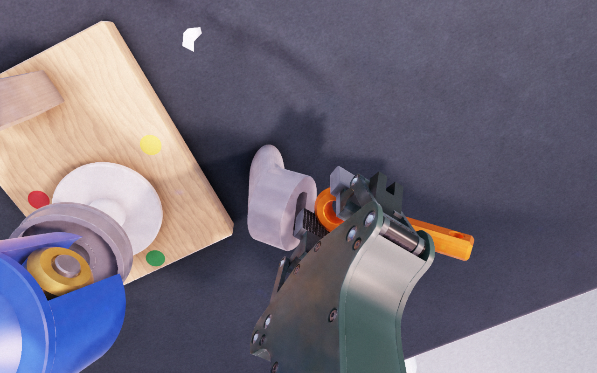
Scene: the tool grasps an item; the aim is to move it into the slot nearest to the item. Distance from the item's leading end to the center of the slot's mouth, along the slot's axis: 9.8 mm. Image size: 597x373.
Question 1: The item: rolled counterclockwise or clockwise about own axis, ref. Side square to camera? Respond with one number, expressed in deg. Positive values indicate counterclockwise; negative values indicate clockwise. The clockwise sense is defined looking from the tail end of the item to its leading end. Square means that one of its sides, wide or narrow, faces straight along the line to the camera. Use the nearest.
22

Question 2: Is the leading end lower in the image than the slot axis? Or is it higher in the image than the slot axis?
Higher

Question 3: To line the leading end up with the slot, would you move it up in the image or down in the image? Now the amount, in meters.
0.0088 m down

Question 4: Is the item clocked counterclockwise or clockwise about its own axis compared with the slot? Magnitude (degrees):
2° clockwise

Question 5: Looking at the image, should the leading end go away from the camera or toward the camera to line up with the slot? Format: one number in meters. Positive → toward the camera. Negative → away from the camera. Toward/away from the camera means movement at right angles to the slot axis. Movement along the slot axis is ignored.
-0.0047

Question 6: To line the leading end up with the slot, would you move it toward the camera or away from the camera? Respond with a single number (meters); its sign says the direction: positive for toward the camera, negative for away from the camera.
-0.0047

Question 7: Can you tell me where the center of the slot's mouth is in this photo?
[300, 213]

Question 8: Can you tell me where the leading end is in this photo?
[317, 202]

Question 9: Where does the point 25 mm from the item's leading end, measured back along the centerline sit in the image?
[360, 215]

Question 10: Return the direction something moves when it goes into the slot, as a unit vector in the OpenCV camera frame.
[-0.88, -0.26, 0.39]

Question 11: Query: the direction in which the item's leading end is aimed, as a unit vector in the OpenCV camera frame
[-0.88, -0.25, 0.41]

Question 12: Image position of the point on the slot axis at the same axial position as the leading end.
[315, 218]

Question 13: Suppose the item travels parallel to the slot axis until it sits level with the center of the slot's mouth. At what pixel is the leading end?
[301, 198]

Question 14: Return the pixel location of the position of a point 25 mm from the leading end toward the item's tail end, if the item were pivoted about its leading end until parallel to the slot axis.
[360, 215]
